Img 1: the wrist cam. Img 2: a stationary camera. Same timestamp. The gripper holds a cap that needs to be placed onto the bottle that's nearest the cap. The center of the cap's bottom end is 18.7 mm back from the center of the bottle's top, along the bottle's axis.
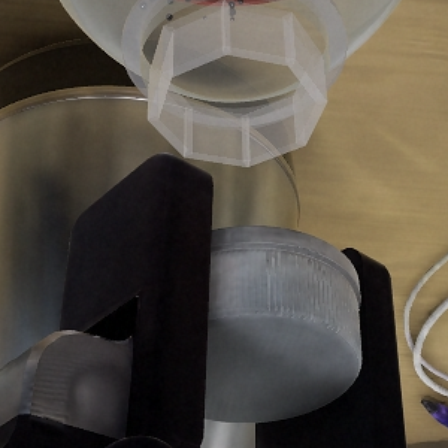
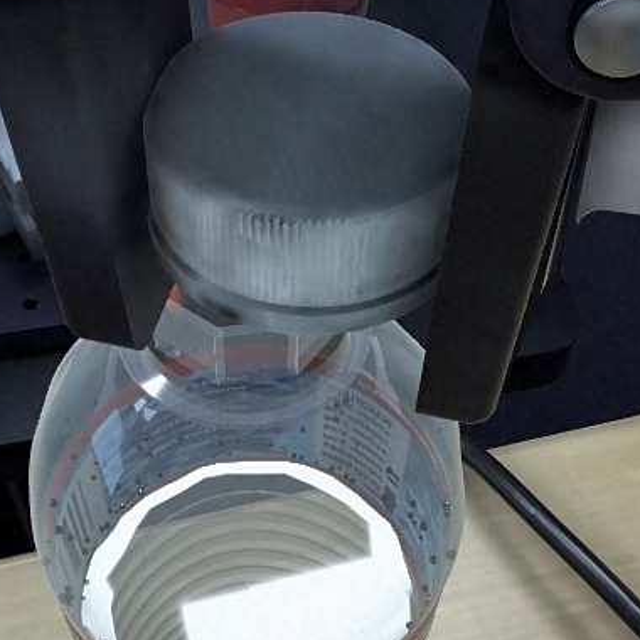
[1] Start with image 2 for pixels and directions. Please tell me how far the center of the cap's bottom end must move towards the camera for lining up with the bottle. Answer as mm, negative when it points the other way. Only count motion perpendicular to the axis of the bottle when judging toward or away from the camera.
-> -12.4
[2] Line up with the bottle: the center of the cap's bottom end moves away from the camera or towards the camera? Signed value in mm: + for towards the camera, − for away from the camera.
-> -12.4
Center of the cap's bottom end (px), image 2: [309, 215]
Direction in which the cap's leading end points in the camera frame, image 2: [-0.03, 0.59, 0.80]
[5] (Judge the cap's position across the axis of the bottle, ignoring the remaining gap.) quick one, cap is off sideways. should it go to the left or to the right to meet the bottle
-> to the left
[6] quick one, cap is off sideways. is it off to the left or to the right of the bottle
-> to the right
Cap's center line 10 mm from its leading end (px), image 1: [250, 359]
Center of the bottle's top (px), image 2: [243, 258]
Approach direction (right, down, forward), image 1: [-0.05, -0.78, 0.62]
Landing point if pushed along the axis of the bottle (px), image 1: [243, 177]
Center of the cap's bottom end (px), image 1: [248, 291]
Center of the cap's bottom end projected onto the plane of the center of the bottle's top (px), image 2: [303, 345]
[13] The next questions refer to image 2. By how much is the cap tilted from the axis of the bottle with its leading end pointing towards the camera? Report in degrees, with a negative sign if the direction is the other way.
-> 1
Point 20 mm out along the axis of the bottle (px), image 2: [238, 113]
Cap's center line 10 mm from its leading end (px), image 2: [312, 124]
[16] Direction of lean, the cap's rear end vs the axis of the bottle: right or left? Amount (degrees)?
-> Left, 1 degree
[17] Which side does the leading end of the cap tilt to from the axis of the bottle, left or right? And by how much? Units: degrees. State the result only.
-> Right, 1 degree
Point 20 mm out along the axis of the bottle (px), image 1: [241, 237]
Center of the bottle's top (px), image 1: [237, 111]
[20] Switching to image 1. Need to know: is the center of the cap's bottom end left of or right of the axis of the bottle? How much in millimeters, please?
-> Right, 0.5 mm
